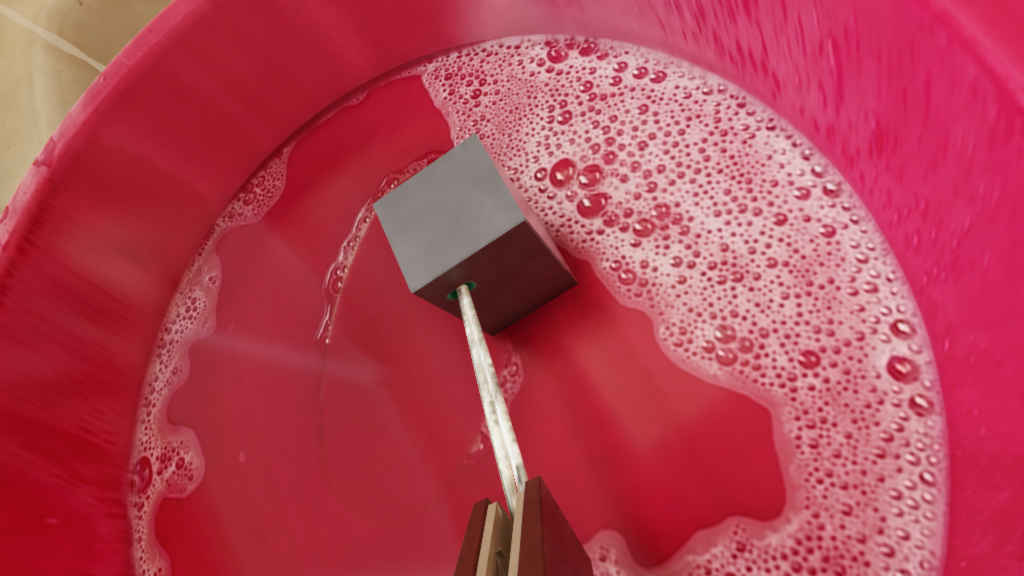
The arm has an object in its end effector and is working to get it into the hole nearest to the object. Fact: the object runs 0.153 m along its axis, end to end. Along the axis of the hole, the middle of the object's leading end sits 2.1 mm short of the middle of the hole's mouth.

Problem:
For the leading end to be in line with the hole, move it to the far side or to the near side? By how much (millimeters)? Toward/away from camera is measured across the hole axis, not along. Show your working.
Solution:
Leading end at (461, 286), hole at (461, 290)
Gap along the axis ≈ 2.1 mm
Pushed straight in, it lands at (458, 280)
Its miss has a component of 10.6 px to the near side
Scale that way ≈ 1.66 px/mm
Offset = 10.6 / 1.66 = 6.4 mm
Final answer: far side, 6.4 mm
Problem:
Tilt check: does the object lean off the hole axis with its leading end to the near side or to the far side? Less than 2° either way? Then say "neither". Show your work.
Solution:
If it were straight, the object would be seen about 63° from end-on
It's seen about 54° from end-on
Its back end leans 63 - 54 = 9° to the near side, so its leading end points to the far side
Final answer: far side
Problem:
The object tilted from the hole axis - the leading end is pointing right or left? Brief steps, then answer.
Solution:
Leading end at (461, 286)
50 mm back along its center line: (510, 465)
If it were straight, that would be at (545, 458)
The difference has a component of 32.9 px left
At about 4.45 px/mm, that's 32.9 / 4.45 = 7.4 mm
Its back end leans asin(7.4 / 50) = 9° that way, so its leading end points right
Final answer: right
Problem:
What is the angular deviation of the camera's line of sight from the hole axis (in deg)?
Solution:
63°
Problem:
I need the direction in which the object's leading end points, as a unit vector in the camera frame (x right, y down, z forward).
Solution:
[-0.27, -0.78, 0.56]
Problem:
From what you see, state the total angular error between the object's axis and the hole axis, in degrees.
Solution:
12°
